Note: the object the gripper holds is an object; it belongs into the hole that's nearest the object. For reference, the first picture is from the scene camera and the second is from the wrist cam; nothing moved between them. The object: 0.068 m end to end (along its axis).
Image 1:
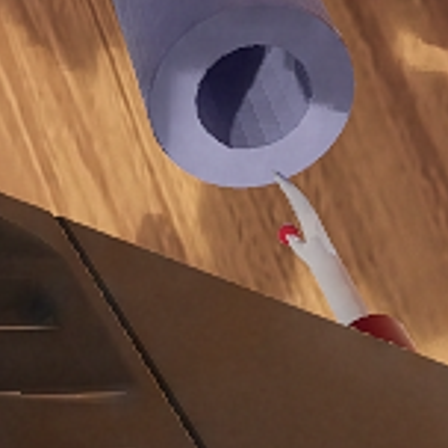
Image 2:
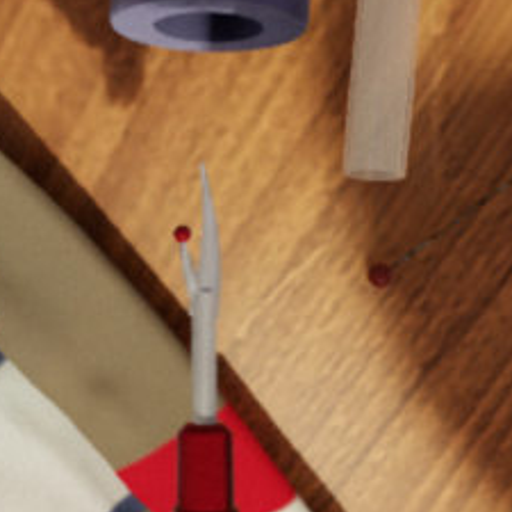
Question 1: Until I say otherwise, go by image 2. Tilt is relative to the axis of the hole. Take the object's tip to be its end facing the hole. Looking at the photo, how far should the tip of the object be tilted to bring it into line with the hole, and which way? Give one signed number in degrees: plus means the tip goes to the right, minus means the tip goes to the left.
4°

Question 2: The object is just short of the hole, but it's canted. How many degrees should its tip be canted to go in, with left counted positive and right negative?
-4°

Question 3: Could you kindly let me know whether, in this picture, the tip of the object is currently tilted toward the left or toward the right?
The tip is tilted toward the left.

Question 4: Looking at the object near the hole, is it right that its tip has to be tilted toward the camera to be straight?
No

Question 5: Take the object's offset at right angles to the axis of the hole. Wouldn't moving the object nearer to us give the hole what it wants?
No

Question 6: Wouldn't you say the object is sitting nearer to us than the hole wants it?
Yes
